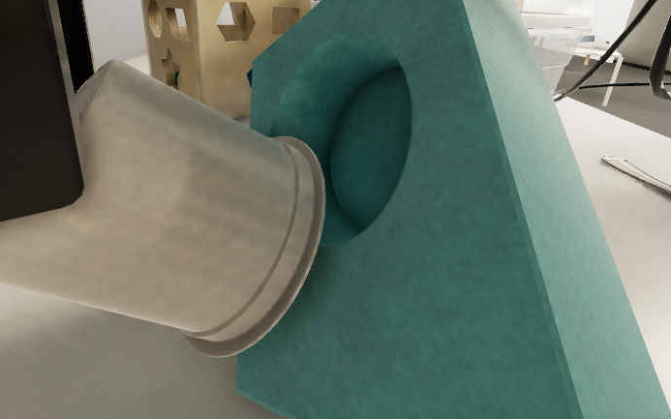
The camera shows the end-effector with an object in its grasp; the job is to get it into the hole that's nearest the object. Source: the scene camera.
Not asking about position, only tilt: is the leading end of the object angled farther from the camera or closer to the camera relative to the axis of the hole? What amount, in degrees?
5 deg farther

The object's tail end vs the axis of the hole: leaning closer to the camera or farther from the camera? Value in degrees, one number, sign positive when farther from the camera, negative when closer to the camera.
-5

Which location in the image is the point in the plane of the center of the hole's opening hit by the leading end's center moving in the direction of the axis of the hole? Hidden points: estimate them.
(282,228)

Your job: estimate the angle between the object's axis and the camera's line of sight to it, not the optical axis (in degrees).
55

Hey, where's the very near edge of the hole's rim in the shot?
(411,126)

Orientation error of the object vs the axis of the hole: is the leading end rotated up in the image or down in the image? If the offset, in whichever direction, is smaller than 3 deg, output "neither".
Down

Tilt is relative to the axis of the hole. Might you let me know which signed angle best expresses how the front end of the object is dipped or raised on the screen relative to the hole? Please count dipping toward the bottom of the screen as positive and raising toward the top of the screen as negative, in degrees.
+18°

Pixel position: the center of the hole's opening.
(323,132)

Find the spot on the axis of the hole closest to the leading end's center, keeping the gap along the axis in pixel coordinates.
(289,124)

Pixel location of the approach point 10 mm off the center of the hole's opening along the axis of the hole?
(291,124)

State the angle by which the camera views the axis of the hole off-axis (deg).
52

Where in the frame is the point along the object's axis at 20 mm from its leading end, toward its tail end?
(172,199)

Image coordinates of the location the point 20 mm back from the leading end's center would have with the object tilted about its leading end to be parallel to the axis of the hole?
(158,228)

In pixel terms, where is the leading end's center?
(246,228)

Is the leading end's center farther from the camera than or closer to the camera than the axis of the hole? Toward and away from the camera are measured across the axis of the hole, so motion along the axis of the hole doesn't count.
Farther

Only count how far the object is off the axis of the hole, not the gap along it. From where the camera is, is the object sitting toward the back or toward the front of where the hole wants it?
back

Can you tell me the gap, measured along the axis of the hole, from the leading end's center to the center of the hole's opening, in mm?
10.6
